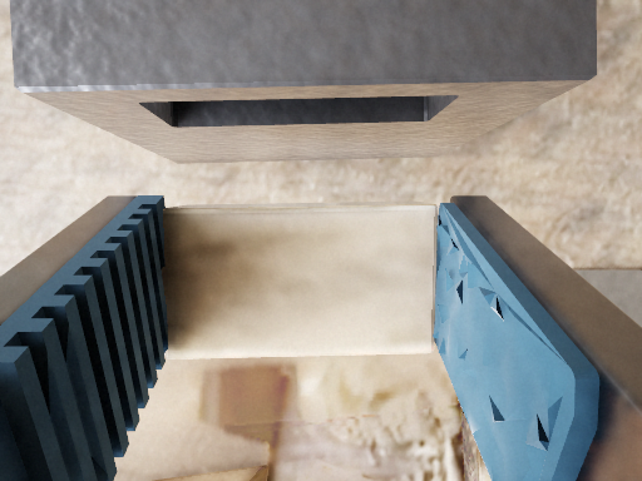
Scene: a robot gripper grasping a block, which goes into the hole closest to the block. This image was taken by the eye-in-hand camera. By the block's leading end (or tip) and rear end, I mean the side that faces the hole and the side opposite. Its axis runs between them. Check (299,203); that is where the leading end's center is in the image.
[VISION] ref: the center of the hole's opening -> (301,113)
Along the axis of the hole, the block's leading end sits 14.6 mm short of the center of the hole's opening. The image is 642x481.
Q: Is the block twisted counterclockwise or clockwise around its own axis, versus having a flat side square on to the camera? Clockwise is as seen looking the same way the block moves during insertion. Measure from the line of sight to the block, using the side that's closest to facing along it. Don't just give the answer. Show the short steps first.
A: Across its leading end, its midline runs from (171,206) to (428,200)
Square to the camera, that would run from (169,206) to (426,200)
So it's rolled about 3° counterclockwise
So: Counterclockwise
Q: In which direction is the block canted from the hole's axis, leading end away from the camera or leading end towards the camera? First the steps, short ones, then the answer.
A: If it were straight, the block would be seen about 88° from end-on
It's seen about 92° from end-on
Its rear end leans 92 - 88 = 4° away from the camera, so its leading end points towards the camera
So: Towards
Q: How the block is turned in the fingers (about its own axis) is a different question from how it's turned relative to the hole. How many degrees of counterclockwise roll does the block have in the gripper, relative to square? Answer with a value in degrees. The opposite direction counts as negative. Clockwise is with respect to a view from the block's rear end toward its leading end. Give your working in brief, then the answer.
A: Across its leading end, its midline runs from (171,206) to (428,200)
Square in the fingers, that would run from (170,206) to (427,200)
So it's rolled about 1° counterclockwise
So: 1
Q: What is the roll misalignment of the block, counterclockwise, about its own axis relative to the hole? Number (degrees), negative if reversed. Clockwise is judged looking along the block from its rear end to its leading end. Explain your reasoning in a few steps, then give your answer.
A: Across its leading end, its midline runs from (171,206) to (428,200)
Matched to the hole, that would run from (170,206) to (427,200)
So it's rolled about 2° counterclockwise
So: 2
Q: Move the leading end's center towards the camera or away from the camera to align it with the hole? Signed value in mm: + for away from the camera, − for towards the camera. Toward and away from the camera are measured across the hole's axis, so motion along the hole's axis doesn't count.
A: -3.0
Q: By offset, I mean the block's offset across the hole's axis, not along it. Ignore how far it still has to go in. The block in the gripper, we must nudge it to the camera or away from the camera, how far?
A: To the camera, 3.0 mm.
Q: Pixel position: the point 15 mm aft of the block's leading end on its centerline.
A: (302,289)
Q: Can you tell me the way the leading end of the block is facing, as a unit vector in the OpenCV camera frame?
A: [-0.02, -0.99, -0.12]
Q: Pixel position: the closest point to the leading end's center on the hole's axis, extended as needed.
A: (303,202)
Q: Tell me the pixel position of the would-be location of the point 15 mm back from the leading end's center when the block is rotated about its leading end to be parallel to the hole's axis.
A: (302,291)
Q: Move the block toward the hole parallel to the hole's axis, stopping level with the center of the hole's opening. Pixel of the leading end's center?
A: (297,117)
